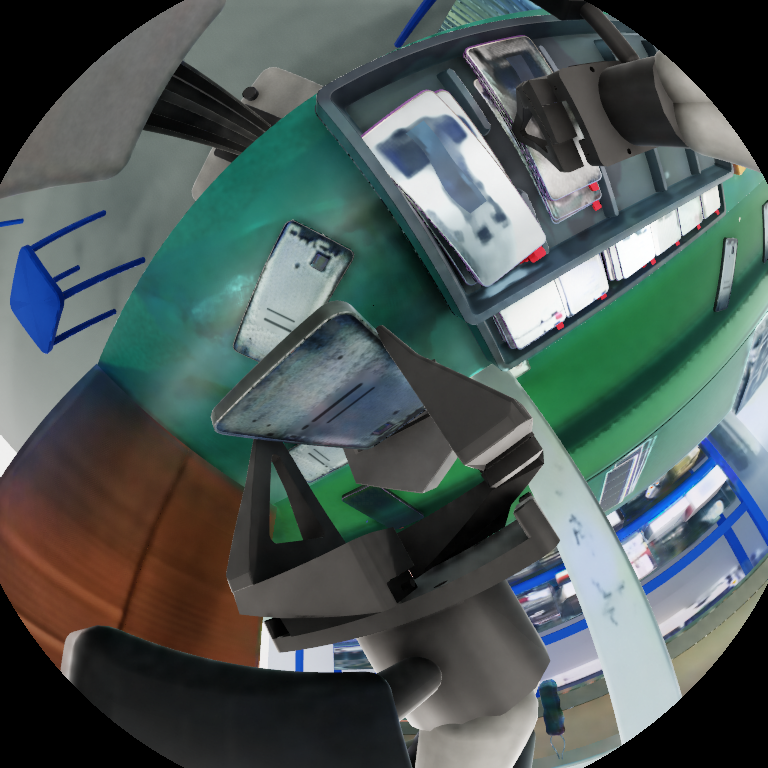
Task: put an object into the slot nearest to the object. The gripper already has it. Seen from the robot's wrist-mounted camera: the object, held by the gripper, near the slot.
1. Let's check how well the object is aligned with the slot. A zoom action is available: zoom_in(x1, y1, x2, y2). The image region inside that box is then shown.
zoom_in(200, 220, 570, 590)
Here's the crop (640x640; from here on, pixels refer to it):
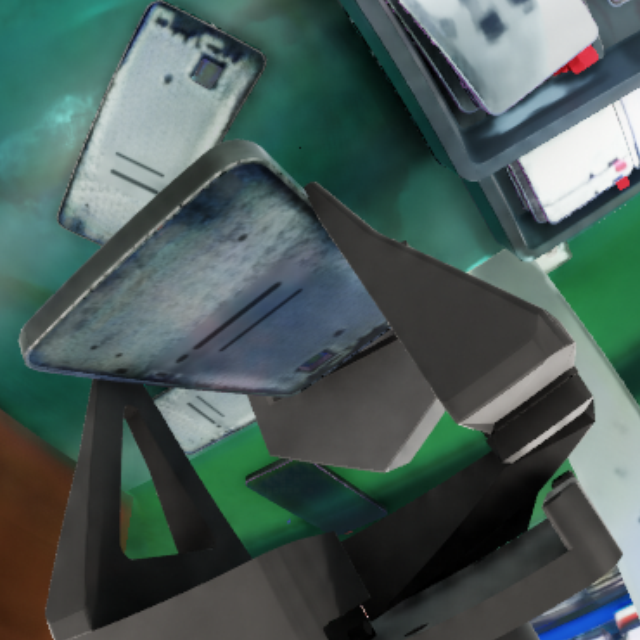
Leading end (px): (350, 349)
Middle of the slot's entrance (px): (334, 358)
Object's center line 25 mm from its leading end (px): (333, 342)
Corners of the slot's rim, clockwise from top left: (266, 381), (399, 311), (409, 332), (274, 402)
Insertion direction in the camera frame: [0.39, 0.23, 0.89]
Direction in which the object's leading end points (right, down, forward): [0.37, 0.23, 0.90]
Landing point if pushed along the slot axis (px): (359, 352)
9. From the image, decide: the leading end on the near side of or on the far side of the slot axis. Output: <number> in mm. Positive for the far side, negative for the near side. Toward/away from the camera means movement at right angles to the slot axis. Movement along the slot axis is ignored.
-12.0
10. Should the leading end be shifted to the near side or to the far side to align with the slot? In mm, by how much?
12.0 mm to the far side
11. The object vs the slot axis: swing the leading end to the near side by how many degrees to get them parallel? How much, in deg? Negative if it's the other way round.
1
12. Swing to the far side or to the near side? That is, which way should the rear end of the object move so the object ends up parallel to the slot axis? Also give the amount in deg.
1° to the far side
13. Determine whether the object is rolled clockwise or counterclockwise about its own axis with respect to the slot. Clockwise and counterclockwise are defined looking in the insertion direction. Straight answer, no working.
Counterclockwise
